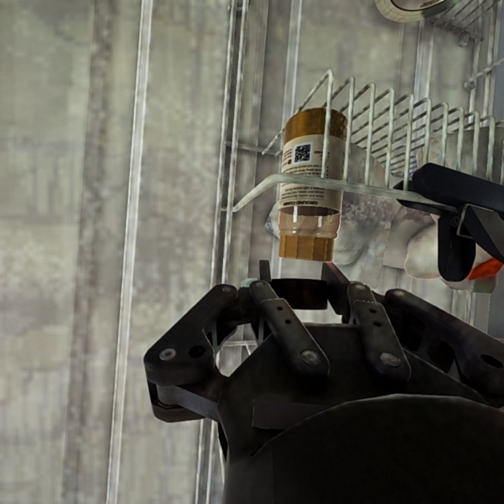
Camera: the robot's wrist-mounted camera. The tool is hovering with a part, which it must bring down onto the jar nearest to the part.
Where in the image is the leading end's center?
(295, 281)
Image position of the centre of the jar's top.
(304, 258)
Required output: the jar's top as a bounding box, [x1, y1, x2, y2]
[278, 256, 332, 261]
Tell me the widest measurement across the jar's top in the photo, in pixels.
53 px
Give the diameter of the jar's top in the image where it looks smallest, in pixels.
2 px
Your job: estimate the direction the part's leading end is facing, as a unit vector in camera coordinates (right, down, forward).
[0.04, -0.98, 0.21]
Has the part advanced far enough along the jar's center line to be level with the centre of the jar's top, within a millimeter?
no
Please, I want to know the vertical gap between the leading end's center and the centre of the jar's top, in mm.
17.3 mm
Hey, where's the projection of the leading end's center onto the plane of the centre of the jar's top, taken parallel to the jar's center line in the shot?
(297, 258)
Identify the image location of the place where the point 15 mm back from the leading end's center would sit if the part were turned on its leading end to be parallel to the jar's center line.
(294, 301)
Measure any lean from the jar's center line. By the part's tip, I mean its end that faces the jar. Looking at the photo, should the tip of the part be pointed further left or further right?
It should be pointed further right.
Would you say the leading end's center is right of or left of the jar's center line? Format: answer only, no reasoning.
left
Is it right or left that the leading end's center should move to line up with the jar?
right
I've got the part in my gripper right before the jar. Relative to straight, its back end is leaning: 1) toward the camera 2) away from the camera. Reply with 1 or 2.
1
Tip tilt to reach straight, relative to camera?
13° toward the camera.
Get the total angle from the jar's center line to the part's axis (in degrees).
14°
